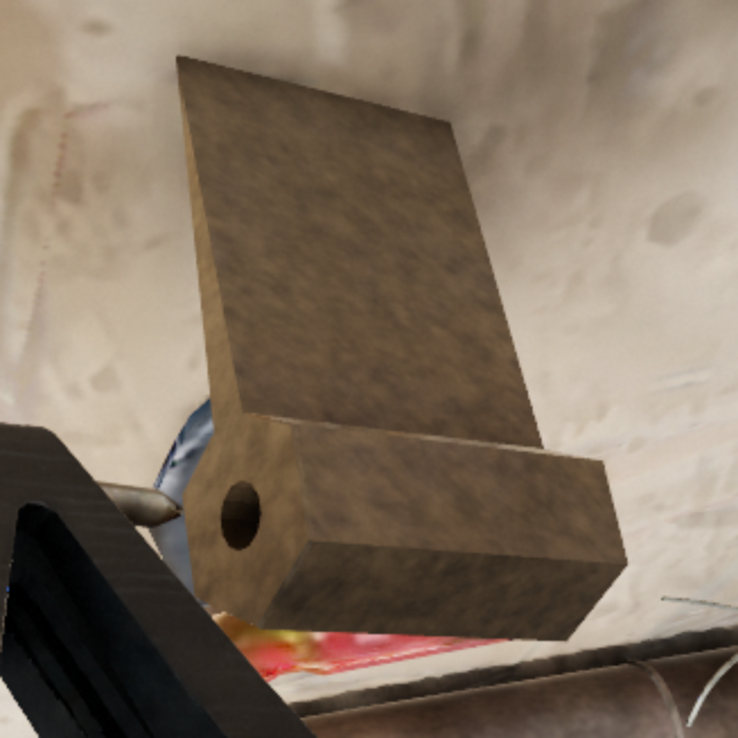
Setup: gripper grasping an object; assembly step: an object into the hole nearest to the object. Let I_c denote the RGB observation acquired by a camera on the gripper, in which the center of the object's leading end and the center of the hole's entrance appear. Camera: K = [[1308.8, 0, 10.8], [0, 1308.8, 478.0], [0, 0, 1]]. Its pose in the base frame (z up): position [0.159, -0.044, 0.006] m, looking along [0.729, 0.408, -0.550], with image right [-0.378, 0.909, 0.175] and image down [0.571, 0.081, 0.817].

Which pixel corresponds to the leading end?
(179, 511)
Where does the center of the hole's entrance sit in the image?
(240, 515)
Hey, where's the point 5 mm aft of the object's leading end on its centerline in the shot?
(136, 506)
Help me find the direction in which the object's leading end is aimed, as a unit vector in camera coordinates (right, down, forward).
[0.91, 0.12, 0.40]
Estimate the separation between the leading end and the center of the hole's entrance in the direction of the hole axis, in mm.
9.2
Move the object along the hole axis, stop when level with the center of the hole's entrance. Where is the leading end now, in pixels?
(255, 517)
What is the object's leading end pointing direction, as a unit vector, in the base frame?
[0.02, 1.00, 0.03]
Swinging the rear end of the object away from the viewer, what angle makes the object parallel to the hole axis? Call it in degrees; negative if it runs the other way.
0
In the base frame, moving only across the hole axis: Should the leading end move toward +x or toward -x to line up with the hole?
+x
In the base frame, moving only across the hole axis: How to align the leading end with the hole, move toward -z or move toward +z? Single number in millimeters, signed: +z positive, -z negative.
-1.7
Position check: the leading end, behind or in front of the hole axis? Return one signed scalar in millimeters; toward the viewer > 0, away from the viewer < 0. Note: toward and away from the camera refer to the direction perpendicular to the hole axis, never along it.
2.8
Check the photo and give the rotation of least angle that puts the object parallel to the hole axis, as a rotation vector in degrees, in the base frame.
[-2, 0, 1]
